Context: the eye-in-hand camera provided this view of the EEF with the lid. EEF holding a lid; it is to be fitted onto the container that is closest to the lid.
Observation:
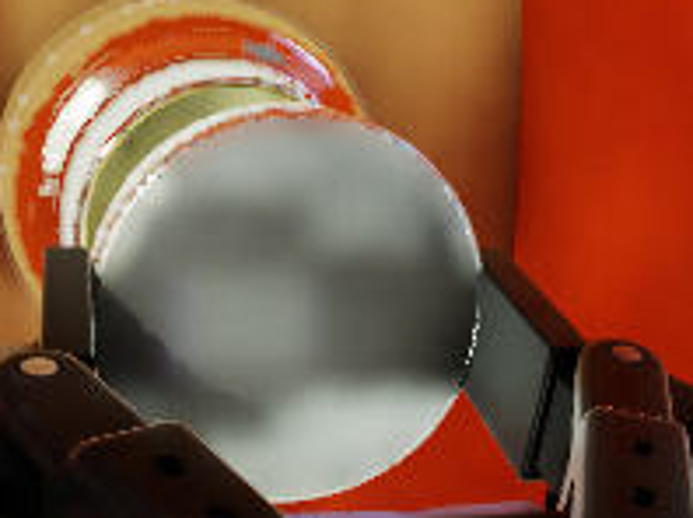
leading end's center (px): [279, 295]
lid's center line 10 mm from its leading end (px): [290, 310]
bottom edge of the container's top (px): [221, 372]
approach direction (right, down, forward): [-0.13, -0.33, 0.94]
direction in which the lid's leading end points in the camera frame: [0.00, -0.19, 0.98]
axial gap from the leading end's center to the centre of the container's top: 28.1 mm
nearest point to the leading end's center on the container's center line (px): [273, 281]
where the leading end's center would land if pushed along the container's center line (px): [234, 242]
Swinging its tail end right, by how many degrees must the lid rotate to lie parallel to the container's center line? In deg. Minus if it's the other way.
+8
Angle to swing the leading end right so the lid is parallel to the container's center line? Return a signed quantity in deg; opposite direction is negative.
-8
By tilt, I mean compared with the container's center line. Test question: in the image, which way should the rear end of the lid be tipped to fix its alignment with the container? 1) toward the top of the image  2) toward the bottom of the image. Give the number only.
2
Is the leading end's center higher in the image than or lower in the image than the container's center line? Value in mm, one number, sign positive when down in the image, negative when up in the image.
+2.5
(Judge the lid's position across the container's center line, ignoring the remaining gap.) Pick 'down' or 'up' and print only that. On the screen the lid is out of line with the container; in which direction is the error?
down
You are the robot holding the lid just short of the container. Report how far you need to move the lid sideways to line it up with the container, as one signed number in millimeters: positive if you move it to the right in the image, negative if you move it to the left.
-1.2 mm
